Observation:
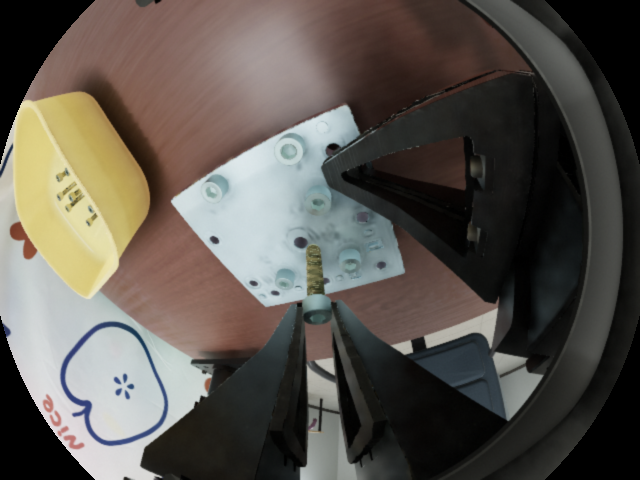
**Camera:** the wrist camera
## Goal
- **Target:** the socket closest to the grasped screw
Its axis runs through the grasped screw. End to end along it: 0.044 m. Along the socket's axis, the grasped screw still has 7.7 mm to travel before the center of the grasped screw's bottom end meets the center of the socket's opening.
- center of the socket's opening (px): [300, 242]
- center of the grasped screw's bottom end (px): [313, 248]
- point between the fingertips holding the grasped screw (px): [317, 313]
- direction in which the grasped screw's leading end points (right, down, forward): [-0.06, -0.63, 0.78]
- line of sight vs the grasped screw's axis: 41 deg
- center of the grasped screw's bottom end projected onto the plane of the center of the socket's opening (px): [314, 239]
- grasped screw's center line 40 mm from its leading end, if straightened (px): [306, 311]
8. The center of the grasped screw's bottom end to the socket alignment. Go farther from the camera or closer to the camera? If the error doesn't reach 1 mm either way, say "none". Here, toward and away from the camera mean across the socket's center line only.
farther
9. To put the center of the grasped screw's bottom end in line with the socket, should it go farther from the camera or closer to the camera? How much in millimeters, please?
farther, 4.2 mm
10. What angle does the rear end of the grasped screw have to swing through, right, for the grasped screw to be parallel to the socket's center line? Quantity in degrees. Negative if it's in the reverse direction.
-6
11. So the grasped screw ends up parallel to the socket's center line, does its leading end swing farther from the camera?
no
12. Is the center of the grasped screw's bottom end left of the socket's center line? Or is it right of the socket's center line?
right
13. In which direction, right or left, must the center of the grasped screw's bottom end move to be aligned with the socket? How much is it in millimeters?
left, 7.3 mm
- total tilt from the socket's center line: 6 deg
